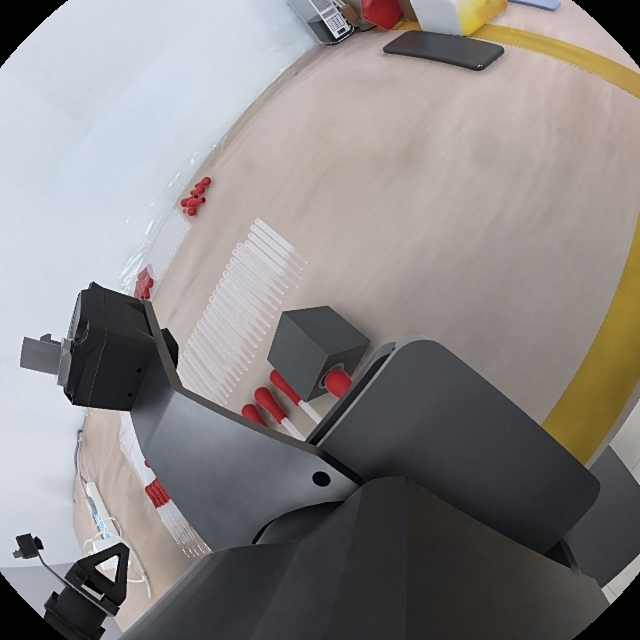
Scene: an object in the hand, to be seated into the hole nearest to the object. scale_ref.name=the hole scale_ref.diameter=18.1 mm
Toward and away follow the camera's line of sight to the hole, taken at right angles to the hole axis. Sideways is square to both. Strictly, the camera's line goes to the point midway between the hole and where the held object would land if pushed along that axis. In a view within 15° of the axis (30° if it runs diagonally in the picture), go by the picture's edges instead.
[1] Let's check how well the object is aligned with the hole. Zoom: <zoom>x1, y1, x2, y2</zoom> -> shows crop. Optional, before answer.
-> <zoom>290, 320, 390, 420</zoom>
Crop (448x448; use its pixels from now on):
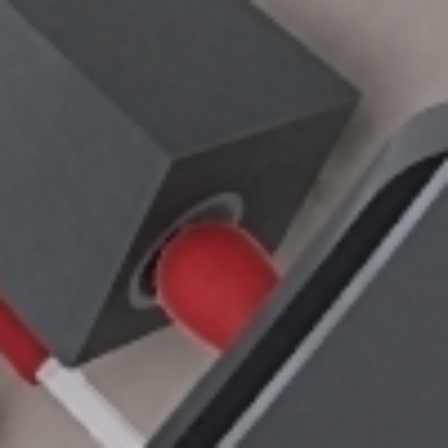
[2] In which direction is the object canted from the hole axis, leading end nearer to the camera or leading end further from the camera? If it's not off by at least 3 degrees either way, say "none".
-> Further
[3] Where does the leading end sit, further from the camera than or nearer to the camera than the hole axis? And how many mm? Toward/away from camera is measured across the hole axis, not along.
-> Nearer, 7.3 mm
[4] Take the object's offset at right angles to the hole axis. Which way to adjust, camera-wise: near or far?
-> Far.
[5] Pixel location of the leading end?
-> (177, 242)
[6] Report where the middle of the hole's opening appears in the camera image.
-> (186, 251)
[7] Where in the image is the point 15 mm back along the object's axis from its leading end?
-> (247, 313)
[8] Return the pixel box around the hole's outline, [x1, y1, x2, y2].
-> [138, 202, 233, 298]
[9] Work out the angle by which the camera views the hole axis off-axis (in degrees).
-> 68.6 degrees
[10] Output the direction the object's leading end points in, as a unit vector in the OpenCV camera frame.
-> [-0.60, -0.53, 0.60]
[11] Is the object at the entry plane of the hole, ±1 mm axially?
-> Yes
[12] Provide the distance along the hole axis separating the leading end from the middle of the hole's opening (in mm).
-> 0.9 mm
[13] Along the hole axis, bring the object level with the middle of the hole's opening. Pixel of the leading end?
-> (172, 238)
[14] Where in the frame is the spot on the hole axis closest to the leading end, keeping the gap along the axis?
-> (191, 255)
